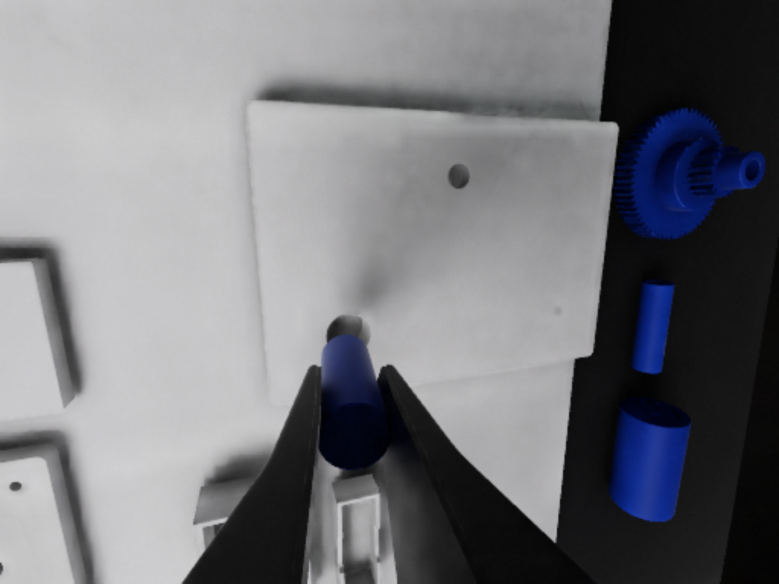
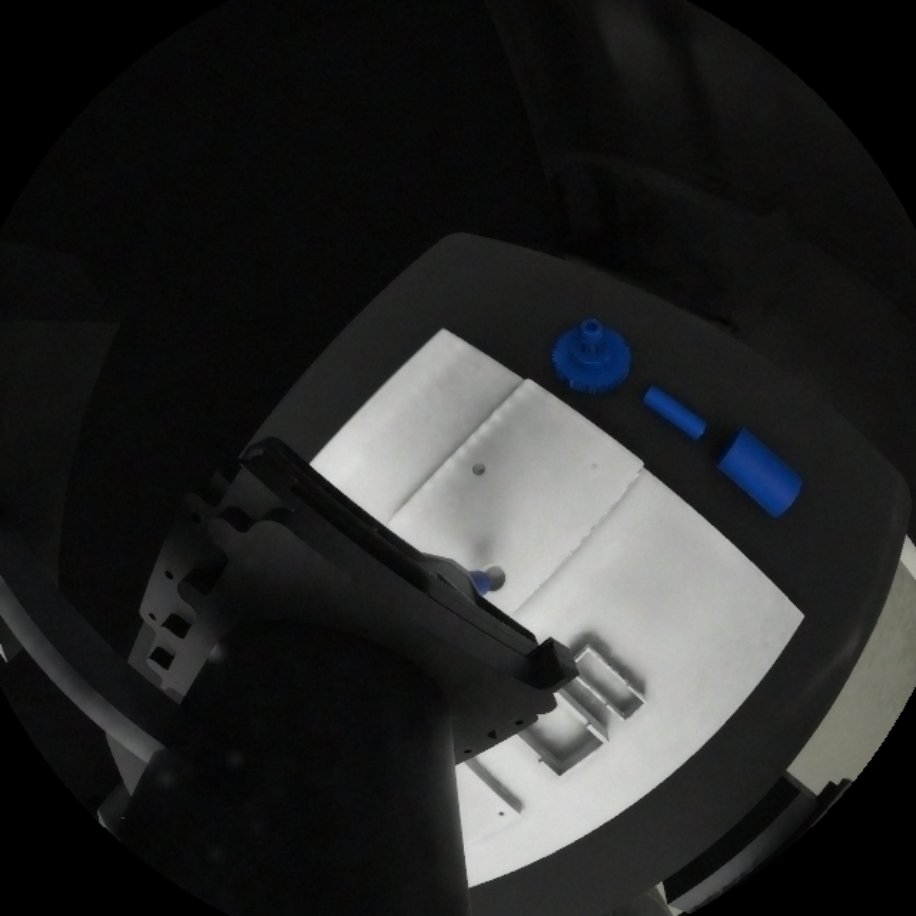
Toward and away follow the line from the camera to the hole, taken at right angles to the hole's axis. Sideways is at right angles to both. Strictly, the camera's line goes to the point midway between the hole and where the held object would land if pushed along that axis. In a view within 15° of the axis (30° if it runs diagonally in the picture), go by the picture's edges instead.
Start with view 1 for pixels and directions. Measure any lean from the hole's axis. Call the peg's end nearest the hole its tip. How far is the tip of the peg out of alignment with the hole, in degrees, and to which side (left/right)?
7 degrees, right
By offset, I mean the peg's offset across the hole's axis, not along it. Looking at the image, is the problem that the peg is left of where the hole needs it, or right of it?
It's left of it.
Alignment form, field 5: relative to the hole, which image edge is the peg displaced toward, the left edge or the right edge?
Left edge
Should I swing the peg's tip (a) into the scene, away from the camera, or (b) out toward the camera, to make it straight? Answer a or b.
b
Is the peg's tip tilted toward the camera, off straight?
No.
